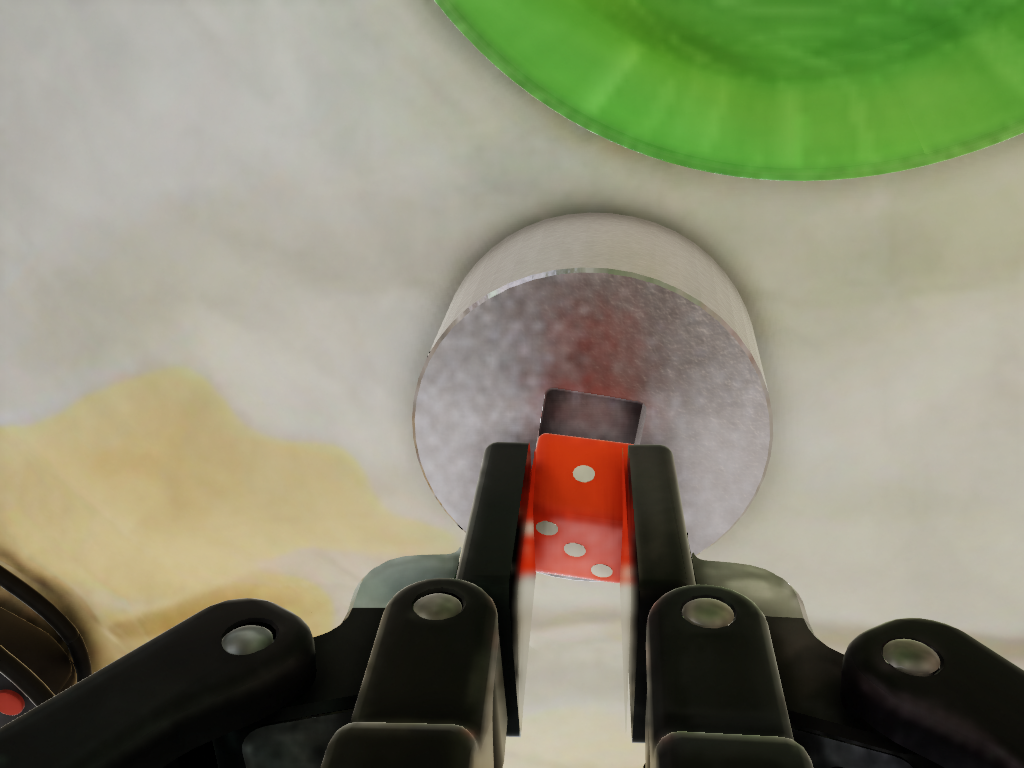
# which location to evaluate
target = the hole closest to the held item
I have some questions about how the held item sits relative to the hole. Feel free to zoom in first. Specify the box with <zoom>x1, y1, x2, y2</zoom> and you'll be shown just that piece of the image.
<zoom>440, 280, 730, 570</zoom>
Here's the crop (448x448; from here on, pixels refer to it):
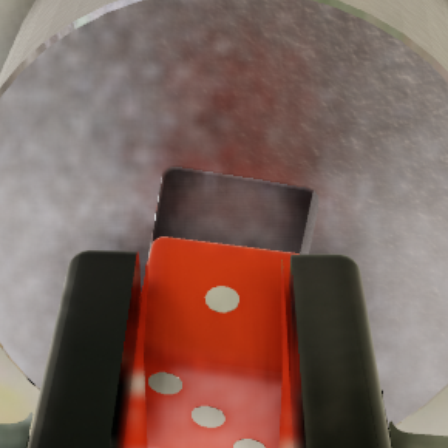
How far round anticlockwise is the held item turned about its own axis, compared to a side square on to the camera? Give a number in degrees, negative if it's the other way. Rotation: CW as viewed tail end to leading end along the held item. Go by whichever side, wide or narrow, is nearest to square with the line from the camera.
3.2
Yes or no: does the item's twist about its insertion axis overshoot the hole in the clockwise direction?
No
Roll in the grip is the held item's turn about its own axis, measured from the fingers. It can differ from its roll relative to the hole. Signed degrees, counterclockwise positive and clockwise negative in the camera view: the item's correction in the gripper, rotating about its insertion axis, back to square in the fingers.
2.3°
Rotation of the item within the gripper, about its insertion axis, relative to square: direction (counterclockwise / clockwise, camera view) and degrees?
clockwise, 2.3°
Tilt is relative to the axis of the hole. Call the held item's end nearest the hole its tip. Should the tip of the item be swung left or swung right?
It should be swung left.
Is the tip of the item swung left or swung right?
It's swung right.
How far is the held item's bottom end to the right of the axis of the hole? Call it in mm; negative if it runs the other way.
0
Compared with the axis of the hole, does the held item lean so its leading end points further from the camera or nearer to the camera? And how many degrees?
Nearer, 17.2 deg
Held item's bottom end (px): [228, 291]
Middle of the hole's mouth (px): [229, 245]
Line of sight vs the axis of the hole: 30.0 deg
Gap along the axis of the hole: 9 mm
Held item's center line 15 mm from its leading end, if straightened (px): [220, 378]
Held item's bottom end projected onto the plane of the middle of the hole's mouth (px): [232, 246]
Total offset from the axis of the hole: 0 mm
